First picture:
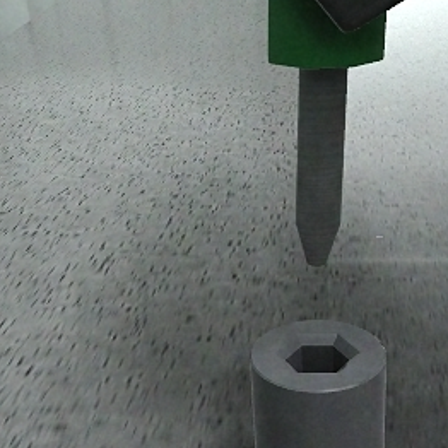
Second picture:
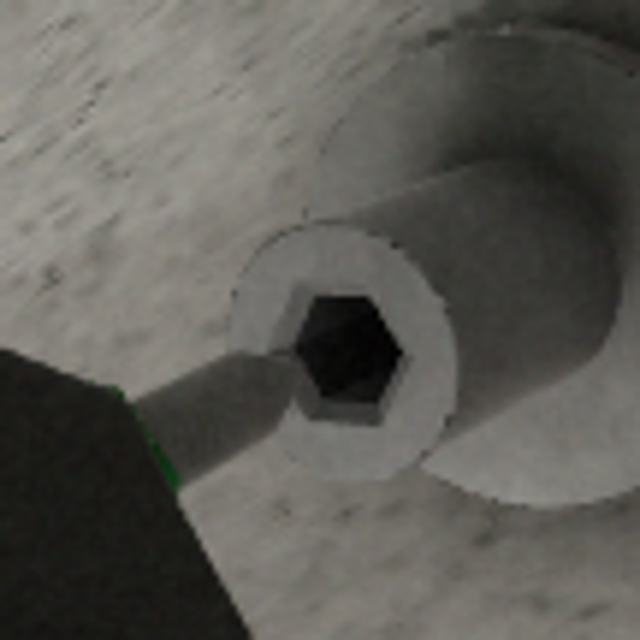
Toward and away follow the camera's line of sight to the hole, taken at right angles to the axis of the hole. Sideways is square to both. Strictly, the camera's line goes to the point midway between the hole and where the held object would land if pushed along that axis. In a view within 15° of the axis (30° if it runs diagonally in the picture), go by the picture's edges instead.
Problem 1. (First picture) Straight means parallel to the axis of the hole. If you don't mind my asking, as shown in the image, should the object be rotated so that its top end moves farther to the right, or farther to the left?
Its top end should move 3° farther to the left.

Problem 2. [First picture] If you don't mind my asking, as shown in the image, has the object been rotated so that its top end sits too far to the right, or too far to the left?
Its top end sits 3° too far to the right.

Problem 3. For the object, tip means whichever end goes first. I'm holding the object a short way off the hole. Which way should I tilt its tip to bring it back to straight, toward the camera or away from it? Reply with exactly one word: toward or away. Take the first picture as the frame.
away

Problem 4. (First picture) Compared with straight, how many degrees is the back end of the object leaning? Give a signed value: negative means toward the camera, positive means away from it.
+4°

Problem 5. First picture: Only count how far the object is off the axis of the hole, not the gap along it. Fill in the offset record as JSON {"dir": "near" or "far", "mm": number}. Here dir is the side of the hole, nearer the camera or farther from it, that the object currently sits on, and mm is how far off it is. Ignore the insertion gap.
{"dir": "far", "mm": 3.7}

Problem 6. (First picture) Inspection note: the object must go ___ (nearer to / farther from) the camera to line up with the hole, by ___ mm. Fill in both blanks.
Nearer to, 3.7 mm
